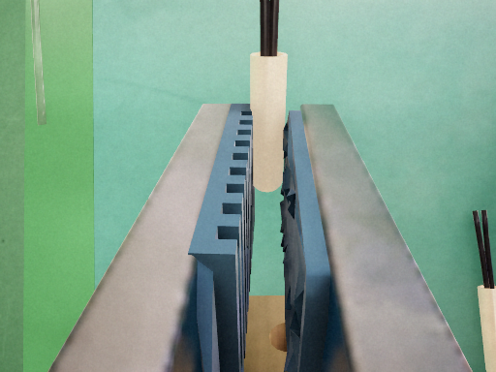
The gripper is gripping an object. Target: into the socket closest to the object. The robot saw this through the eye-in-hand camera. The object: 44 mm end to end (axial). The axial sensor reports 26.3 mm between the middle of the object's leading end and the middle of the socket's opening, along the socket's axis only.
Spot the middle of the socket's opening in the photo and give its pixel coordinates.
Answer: (288, 336)
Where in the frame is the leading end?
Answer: (266, 187)
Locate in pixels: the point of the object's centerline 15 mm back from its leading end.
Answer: (267, 105)
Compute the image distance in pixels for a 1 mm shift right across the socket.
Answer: 5.4
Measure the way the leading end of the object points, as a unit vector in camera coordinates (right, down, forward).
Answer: [0.01, 0.90, 0.44]
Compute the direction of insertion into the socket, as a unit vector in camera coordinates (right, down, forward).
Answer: [0.06, 0.92, 0.38]
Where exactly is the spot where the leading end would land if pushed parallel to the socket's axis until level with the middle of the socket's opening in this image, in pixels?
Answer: (271, 304)
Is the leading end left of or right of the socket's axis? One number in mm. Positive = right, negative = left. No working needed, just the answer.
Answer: -3.0
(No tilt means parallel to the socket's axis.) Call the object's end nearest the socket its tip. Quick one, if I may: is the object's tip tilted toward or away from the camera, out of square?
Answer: Away
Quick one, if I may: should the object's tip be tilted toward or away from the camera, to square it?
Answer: Toward
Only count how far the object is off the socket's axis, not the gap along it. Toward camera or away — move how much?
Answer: 9.1 mm toward the camera.
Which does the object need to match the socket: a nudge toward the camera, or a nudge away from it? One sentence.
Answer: It needs a nudge toward the camera.
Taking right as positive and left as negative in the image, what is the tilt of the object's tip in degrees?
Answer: -3°
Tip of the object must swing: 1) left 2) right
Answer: 2
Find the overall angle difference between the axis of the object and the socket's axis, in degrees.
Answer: 5
